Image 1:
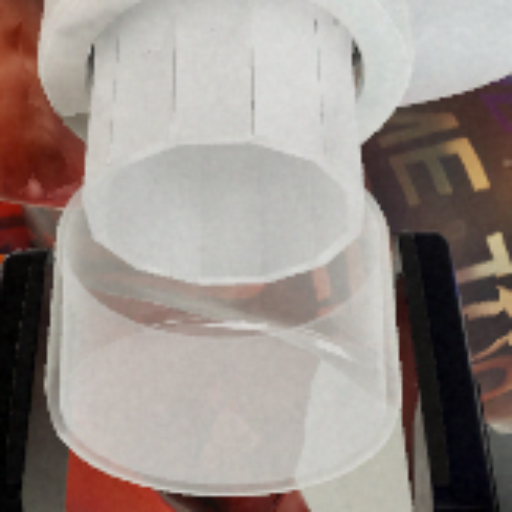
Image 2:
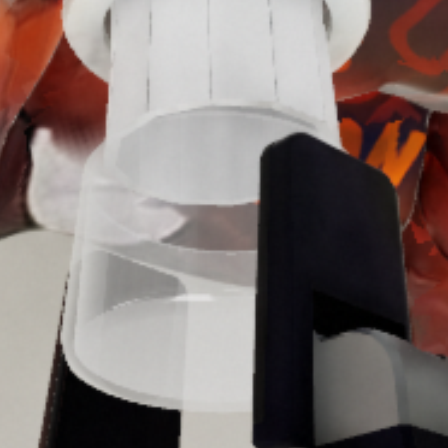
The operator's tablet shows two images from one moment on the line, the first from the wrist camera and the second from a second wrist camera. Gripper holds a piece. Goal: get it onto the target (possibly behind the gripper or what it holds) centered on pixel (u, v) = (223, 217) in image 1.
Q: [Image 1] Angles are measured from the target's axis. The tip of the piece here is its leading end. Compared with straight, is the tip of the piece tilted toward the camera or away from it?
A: The tip is tilted 6.1° away from the camera.
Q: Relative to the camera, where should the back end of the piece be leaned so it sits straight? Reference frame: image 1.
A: Away from the camera
